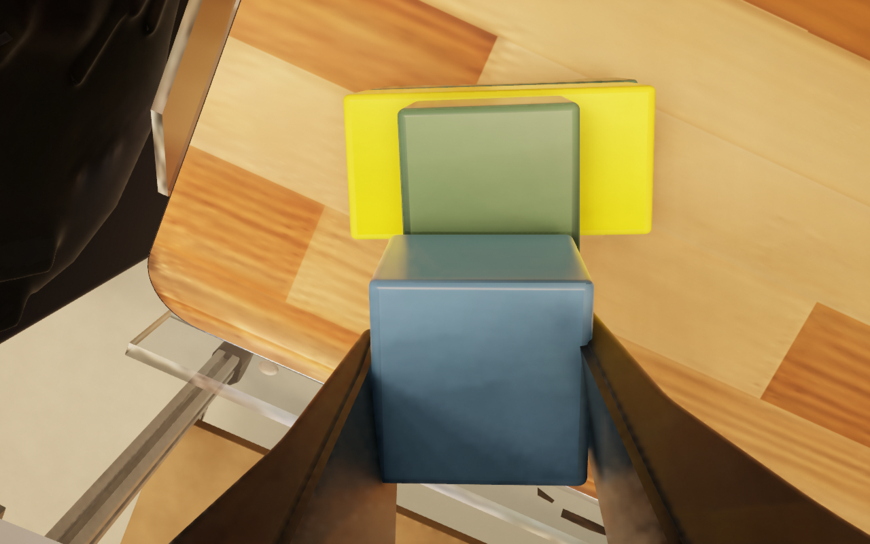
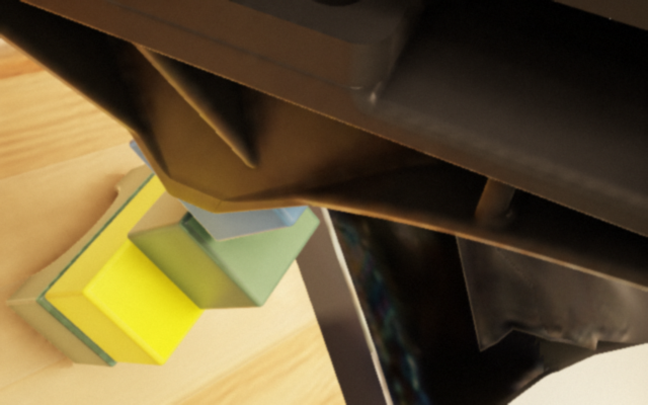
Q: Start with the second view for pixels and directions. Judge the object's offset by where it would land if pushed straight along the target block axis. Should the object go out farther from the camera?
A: Yes
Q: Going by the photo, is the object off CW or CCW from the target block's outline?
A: It's off 1.6° CW.
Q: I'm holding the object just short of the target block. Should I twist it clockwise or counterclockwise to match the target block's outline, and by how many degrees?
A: Counterclockwise, 1.6 degrees.
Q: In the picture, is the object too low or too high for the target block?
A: It's too high in the picture.
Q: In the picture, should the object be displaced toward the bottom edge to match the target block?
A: Yes
